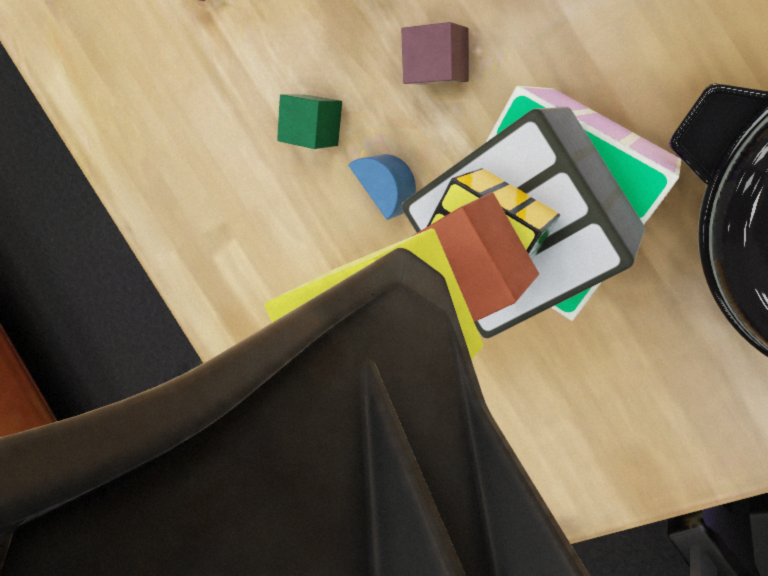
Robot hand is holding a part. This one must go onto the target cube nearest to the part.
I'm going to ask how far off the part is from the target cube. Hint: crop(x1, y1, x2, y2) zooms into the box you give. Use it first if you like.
crop(290, 150, 600, 460)
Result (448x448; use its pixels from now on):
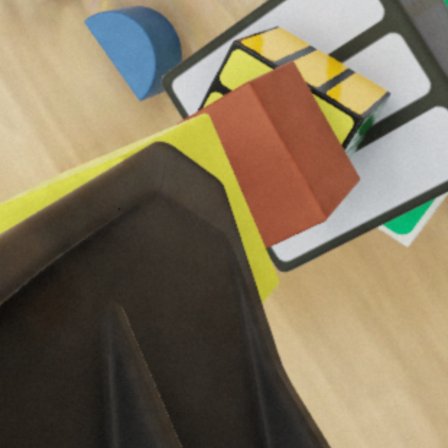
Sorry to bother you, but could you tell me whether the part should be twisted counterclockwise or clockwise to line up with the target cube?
Counterclockwise
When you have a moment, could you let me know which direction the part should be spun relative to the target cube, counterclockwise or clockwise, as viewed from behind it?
Counterclockwise
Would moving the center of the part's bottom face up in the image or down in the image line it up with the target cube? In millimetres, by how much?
0 mm
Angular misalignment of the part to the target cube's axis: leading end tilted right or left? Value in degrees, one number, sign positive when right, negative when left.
0
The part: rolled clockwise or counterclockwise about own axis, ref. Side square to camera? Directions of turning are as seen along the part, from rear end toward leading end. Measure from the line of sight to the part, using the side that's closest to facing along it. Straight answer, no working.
Clockwise
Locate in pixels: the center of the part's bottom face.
(168, 224)
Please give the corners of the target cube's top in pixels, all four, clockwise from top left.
(127, 152), (247, 79), (328, 221), (201, 280)
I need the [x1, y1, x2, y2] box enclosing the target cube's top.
[127, 79, 328, 280]
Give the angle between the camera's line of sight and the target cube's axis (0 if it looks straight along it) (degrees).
26°
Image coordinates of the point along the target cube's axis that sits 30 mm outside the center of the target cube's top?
(144, 243)
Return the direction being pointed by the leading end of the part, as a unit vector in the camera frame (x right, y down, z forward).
[0.44, -0.28, 0.85]
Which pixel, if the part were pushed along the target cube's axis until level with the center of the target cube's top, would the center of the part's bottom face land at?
(224, 184)
